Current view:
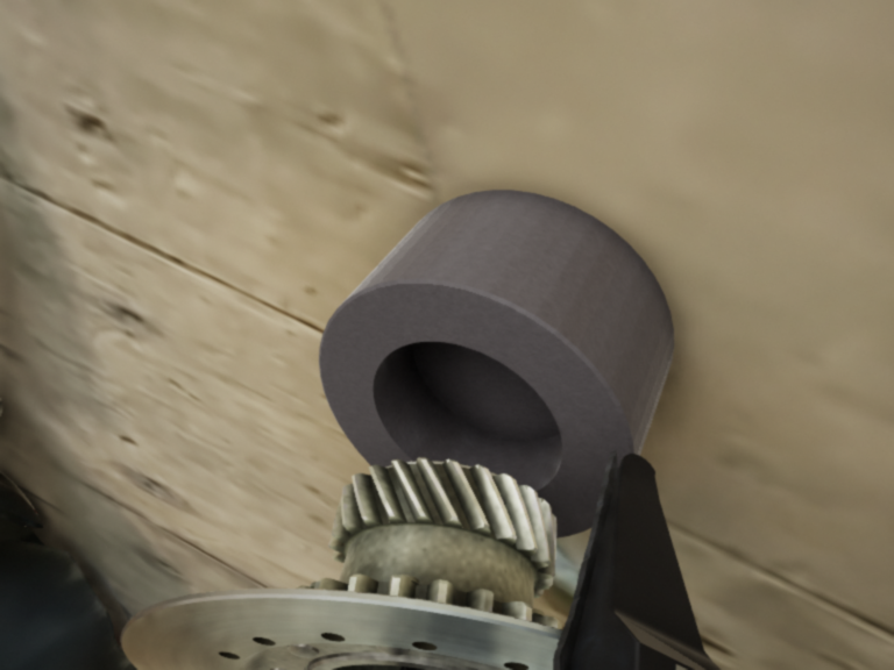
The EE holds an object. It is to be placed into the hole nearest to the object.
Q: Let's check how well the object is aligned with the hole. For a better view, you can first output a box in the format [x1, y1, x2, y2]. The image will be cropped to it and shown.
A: [160, 190, 640, 670]
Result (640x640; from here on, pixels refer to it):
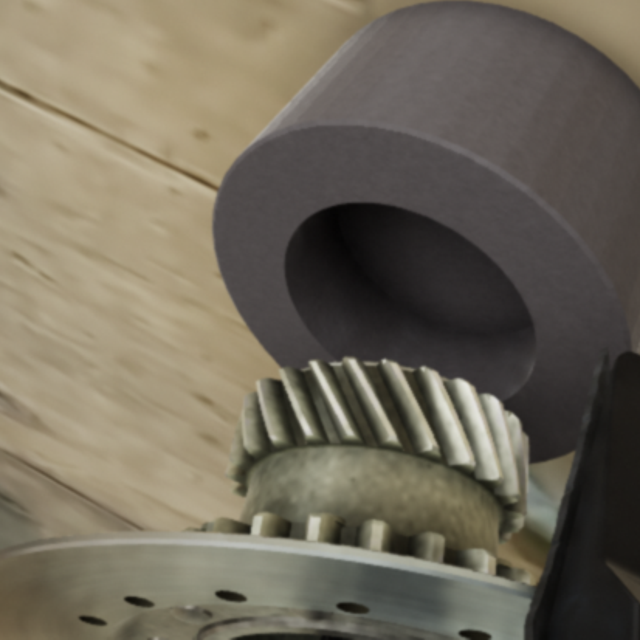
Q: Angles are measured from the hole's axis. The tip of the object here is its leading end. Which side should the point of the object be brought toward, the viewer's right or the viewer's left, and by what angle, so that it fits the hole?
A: The viewer's right, 19°
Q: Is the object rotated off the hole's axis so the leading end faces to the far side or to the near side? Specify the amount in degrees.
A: Near side, 5 degrees
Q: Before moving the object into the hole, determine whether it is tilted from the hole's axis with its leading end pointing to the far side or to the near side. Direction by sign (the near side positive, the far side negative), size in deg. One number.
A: +5
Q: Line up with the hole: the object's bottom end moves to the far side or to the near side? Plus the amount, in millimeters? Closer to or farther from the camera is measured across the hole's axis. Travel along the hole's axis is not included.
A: Near side, 3.9 mm
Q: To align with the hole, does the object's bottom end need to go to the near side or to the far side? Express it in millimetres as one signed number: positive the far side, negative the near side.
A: -3.9
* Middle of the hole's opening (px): (404, 313)
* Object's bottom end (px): (385, 423)
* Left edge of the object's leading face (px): (249, 389)
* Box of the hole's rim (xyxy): [284, 203, 535, 410]
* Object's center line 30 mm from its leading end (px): (357, 609)
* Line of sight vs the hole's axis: 51 degrees
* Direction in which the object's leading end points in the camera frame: [0.14, -0.76, 0.63]
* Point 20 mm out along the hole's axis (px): (355, 394)
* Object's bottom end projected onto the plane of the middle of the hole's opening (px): (429, 344)
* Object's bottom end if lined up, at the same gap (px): (357, 390)
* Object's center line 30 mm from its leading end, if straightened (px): (298, 577)
